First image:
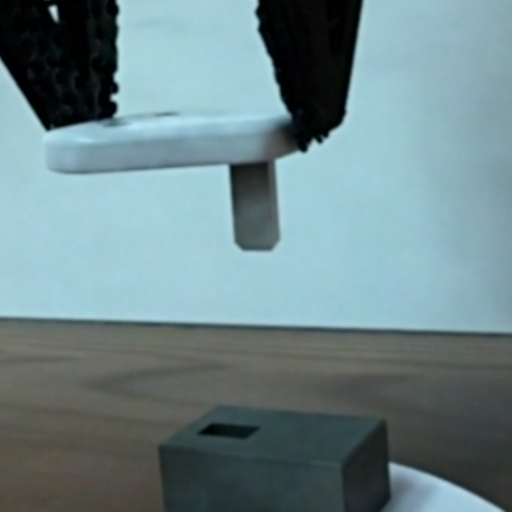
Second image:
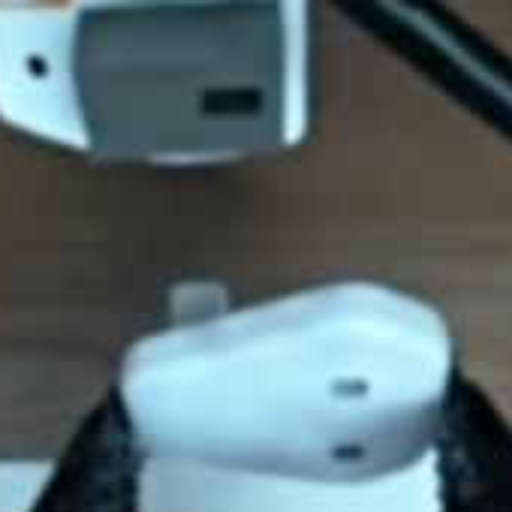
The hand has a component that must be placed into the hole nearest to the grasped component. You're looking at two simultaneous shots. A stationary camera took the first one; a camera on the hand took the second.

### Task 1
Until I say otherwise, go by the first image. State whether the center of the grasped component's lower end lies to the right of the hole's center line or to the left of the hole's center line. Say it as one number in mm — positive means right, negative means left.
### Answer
8
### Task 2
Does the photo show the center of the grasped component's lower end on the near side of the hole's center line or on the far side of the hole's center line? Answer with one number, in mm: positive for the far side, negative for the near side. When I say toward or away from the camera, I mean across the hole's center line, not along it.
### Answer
3
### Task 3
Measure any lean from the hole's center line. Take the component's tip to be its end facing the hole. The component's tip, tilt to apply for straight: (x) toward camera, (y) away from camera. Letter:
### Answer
x
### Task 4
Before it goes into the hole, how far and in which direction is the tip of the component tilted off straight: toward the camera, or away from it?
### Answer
3° away from the camera
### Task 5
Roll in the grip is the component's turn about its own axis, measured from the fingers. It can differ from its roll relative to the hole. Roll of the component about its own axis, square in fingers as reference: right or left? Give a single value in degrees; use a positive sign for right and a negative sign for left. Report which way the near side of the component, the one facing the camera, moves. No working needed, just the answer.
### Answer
2
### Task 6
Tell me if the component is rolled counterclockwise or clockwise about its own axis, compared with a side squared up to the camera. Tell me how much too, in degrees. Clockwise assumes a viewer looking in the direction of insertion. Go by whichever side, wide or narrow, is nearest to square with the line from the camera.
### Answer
Clockwise, 24 deg
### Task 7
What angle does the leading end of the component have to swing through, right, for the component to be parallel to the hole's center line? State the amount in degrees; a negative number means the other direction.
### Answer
0
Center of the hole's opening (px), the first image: [228, 430]
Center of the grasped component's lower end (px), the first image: [257, 250]
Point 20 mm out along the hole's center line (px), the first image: [219, 328]
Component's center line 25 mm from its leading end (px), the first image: [248, 117]
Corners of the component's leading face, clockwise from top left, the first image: [235, 251], [243, 247], [280, 248], [273, 252]
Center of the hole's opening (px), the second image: [230, 102]
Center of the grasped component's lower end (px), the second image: [200, 286]
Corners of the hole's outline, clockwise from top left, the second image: [198, 89], [261, 87], [262, 114], [201, 117]
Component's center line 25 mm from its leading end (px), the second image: [194, 425]
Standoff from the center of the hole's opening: 34 mm
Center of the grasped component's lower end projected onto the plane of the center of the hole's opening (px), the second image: [200, 130]
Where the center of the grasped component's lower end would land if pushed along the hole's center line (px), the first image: [271, 421]
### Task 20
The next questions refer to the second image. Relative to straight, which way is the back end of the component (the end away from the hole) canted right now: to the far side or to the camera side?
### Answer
Camera side
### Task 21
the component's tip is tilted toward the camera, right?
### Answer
no
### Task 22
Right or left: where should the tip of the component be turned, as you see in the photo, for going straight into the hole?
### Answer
left
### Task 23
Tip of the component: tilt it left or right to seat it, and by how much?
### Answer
Left by 2°
